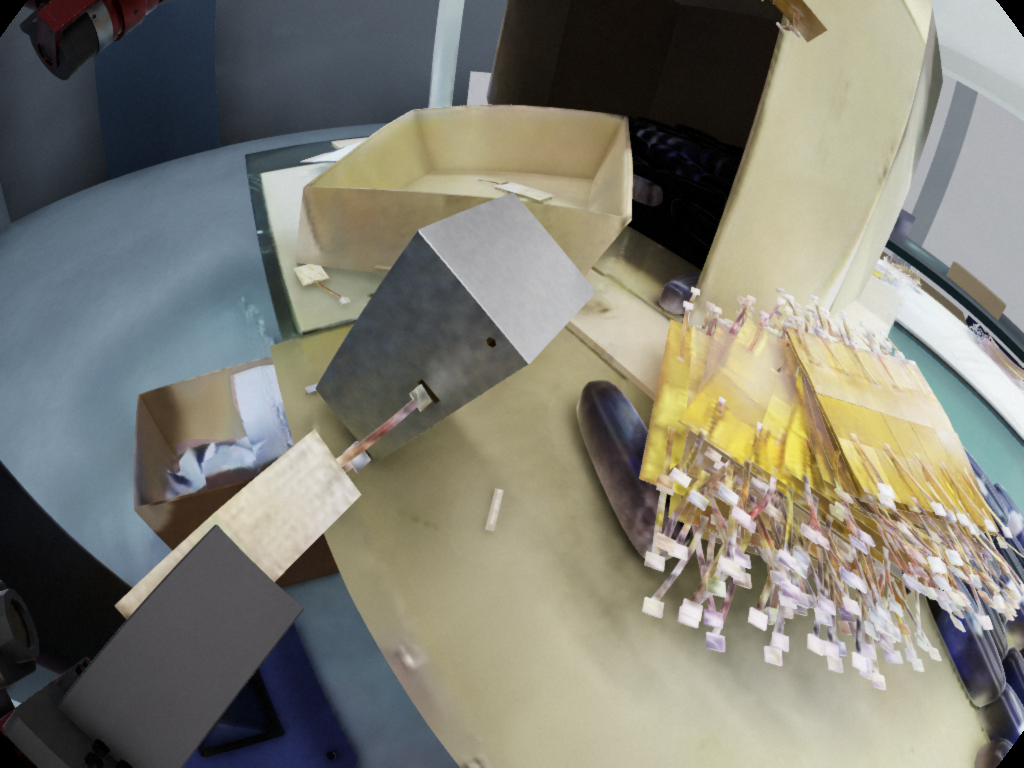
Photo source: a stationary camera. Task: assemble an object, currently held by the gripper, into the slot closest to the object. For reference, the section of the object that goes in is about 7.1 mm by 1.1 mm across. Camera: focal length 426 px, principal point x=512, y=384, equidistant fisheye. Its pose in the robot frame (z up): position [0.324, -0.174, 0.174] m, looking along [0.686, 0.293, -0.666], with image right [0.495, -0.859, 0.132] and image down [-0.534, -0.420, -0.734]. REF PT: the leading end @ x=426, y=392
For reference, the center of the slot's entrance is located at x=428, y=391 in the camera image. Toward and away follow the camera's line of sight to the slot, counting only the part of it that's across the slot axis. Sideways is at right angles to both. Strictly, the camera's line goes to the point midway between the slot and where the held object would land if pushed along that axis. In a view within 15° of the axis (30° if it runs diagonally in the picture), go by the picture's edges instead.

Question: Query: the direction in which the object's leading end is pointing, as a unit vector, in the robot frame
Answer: [1.00, 0.03, -0.08]
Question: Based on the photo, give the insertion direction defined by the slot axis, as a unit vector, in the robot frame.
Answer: [1.00, 0.00, 0.00]
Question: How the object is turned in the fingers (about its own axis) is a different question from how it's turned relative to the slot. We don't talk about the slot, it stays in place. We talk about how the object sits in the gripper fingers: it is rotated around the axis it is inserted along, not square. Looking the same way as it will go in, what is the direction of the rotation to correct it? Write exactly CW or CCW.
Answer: CCW
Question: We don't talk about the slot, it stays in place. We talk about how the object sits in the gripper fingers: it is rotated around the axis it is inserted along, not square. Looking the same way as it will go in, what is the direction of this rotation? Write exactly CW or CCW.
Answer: CW
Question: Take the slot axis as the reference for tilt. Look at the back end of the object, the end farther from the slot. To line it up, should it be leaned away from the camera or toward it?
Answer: Away
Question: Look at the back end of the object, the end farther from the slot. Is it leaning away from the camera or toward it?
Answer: Toward it
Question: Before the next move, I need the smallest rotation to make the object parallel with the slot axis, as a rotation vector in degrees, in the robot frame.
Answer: [0, -5, -2]
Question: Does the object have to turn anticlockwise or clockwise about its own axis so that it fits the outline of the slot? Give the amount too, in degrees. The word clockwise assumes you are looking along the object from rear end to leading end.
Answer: Anticlockwise, 13.5°
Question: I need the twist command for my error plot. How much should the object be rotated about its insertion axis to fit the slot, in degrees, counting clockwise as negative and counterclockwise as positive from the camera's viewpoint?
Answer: 13.5°
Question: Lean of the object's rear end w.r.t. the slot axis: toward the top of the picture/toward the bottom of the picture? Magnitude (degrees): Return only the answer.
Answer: Up, 1.2°
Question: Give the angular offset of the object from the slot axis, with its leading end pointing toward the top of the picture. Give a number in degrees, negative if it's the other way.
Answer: -1.2
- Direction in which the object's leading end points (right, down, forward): [0.46, -0.48, 0.75]
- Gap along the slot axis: 1.1 mm
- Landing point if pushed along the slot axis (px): x=428, y=391
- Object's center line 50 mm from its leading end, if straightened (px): x=319, y=489
